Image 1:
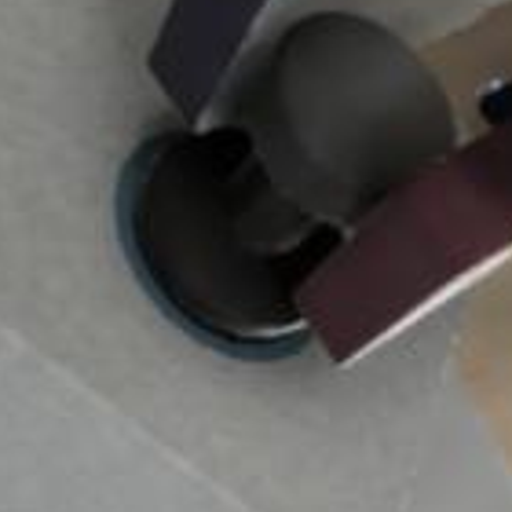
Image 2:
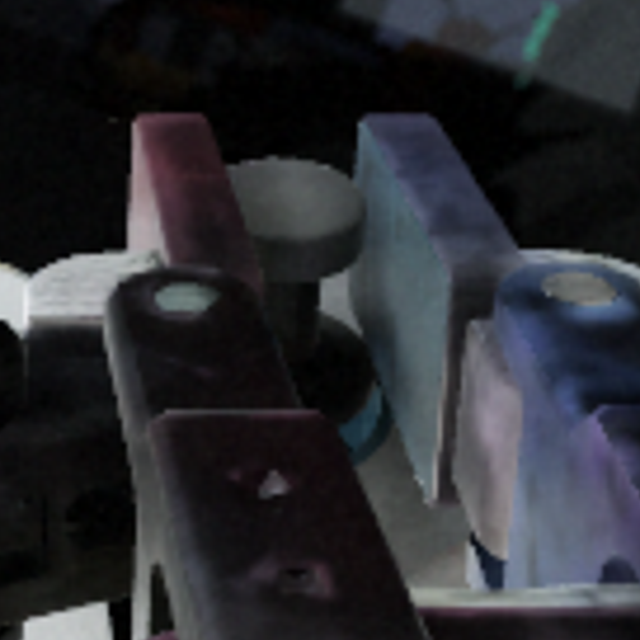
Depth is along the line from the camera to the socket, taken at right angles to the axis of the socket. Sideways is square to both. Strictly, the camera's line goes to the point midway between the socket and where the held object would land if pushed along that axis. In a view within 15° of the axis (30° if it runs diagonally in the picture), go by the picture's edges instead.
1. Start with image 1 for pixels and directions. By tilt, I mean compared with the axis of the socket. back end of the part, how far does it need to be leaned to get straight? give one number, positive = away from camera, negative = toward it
+8°
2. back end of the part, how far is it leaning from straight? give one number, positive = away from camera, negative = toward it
-8°
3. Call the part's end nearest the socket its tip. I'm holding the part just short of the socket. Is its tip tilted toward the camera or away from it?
Away from the camera.
